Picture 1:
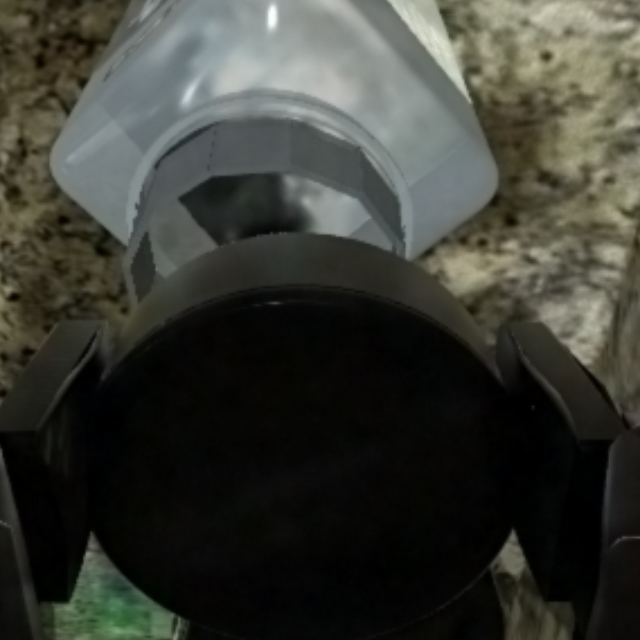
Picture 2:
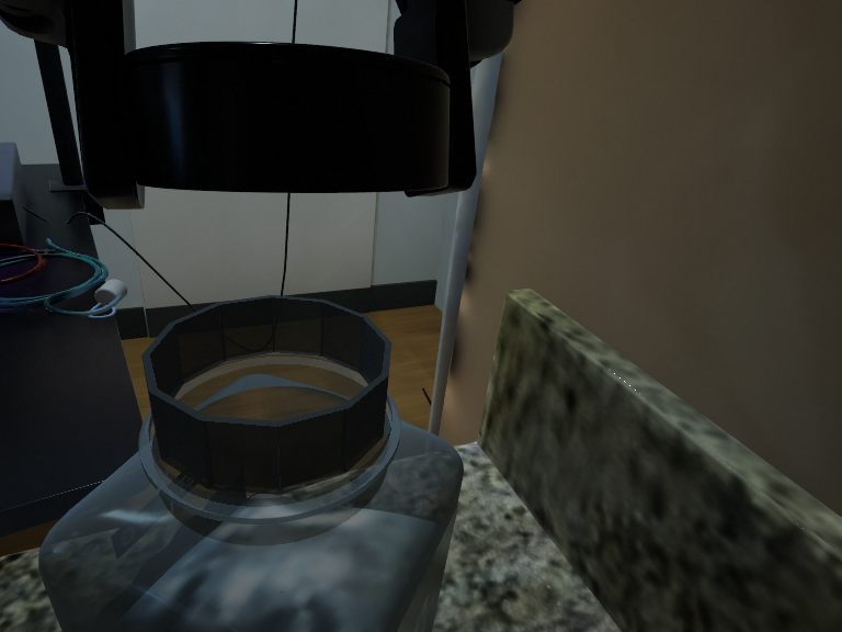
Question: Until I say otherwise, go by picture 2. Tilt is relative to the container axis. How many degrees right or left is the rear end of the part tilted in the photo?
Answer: 2.2° left.
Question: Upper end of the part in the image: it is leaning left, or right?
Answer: left
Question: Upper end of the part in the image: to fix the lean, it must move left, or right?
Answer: right
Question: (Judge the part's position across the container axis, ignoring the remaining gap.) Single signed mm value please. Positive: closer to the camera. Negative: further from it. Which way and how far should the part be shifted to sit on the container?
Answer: 4.8
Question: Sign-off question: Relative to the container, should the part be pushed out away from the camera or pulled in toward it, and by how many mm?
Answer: In toward the camera, 4.8 mm
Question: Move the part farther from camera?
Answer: No
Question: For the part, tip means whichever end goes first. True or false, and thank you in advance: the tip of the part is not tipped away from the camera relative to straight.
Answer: True
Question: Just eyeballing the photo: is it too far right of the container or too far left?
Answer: It's too far right.
